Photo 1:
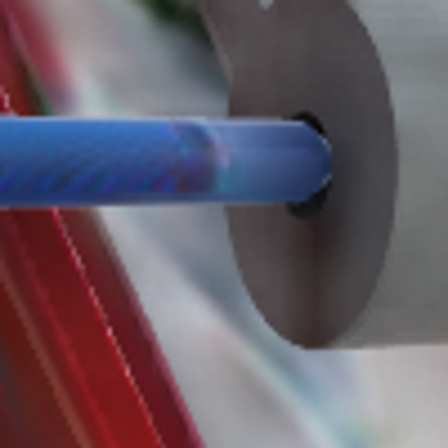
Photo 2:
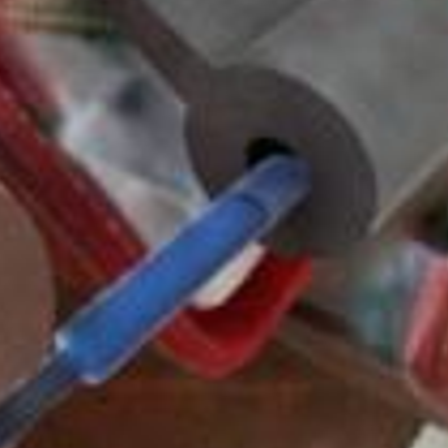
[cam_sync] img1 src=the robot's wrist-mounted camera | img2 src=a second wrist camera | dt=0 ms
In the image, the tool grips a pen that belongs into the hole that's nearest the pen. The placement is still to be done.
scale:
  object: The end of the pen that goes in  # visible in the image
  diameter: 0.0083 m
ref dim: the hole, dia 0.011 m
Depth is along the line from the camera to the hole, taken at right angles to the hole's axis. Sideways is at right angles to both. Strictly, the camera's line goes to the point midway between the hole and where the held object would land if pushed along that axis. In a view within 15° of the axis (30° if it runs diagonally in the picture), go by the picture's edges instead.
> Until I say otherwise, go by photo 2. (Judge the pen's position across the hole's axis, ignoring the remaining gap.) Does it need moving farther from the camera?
Yes.

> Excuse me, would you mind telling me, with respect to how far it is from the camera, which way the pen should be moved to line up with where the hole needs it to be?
Farther from the camera

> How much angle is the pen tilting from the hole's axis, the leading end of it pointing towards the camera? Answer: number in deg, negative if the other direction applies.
+1

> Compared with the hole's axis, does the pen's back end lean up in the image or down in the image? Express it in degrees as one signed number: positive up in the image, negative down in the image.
+1

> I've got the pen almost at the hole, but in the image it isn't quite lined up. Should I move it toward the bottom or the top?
top

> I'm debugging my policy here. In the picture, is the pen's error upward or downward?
Downward
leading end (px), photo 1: [320, 161]
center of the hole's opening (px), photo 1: [304, 166]
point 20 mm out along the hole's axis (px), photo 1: [119, 166]
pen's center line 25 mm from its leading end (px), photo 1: [81, 161]
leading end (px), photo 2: [294, 169]
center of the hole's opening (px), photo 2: [273, 165]
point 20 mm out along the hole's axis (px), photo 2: [204, 226]
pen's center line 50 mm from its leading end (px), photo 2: [94, 342]
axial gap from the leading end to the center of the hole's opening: 0.4 mm
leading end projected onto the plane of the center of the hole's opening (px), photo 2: [295, 168]
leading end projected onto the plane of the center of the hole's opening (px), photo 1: [323, 161]
